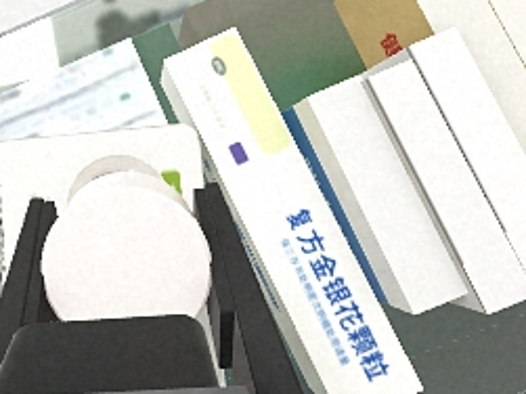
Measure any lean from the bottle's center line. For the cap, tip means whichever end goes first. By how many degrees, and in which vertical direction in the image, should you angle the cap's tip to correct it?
11° down

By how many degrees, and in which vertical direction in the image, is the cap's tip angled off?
11° up

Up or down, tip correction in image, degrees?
Down 11°

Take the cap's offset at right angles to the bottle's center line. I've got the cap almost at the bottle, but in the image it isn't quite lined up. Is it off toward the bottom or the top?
bottom

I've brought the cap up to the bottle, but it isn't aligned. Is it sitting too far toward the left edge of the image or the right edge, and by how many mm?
The right edge, 4.8 mm

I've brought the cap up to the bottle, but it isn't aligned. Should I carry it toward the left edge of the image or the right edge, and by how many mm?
The left edge, 4.8 mm
